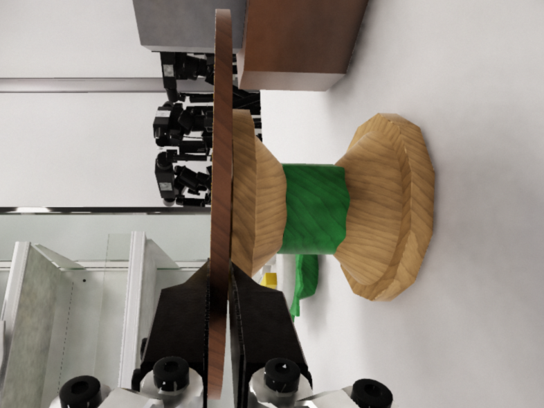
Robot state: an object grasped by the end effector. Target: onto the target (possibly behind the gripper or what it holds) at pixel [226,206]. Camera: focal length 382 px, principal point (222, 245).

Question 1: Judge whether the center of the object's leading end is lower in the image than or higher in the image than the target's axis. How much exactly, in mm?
lower, 3 mm
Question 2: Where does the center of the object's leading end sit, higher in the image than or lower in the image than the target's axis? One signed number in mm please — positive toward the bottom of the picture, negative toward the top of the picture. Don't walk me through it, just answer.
3
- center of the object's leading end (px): (221, 213)
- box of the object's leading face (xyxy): [216, 9, 232, 399]
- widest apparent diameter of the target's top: 187 px
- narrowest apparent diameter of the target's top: 9 px
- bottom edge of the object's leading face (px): (217, 380)
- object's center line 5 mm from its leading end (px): (211, 212)
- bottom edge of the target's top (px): (225, 297)
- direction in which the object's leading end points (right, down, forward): [1.00, 0.02, 0.03]
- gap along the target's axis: 4 mm
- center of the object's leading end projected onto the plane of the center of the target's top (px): (229, 213)
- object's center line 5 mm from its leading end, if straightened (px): (211, 213)
